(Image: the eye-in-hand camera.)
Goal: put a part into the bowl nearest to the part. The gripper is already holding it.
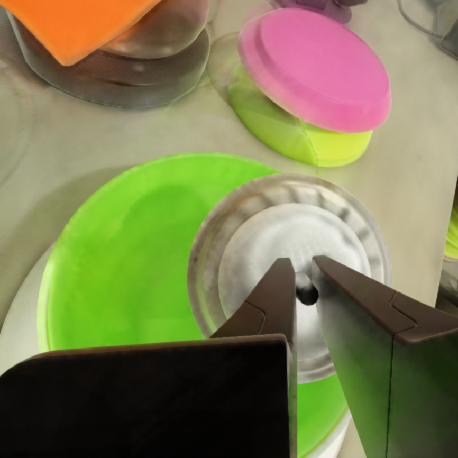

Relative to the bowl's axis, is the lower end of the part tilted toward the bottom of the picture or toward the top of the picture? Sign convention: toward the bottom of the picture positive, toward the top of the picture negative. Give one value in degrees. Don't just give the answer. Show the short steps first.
Lower end at x=290, y=274
30 mm back along its center line: x=300, y=286
If it were straight, that would be at x=325, y=241
The difference has a component of 42.0 px toward the bottom of the picture
At about 2.88 px/mm, that's 42.0 / 2.88 = 14.6 mm
Its back end leans asin(14.6 / 30) = 29° that way, so its lower end points toward the top of the picture
Answer: -29

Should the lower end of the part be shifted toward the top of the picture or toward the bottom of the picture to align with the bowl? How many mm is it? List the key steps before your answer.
Lower end at x=290, y=274, bowl at x=231, y=280
Gap along the axis ≈ 38.1 mm
Pushed straight in, it lands at x=259, y=302
Its miss has a component of 19.1 px toward the bottom of the picture
Scale that way ≈ 2.03 px/mm
Offset = 19.1 / 2.03 = 9.4 mm
Answer: Up, 9.4 mm

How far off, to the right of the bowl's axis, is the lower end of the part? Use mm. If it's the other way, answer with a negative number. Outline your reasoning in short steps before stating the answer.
Lower end at x=290, y=274, bowl at x=231, y=280
Gap along the axis ≈ 38.1 mm
Pushed straight in, it lands at x=259, y=302
Its miss has a component of 29.8 px right
Scale that way ≈ 1.99 px/mm
Offset = 29.8 / 1.99 = 15.0 mm
Answer: 15.0

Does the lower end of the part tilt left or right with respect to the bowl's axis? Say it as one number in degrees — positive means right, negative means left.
15
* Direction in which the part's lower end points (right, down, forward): [-0.05, 0.12, 0.99]
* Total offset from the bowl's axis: 17.7 mm
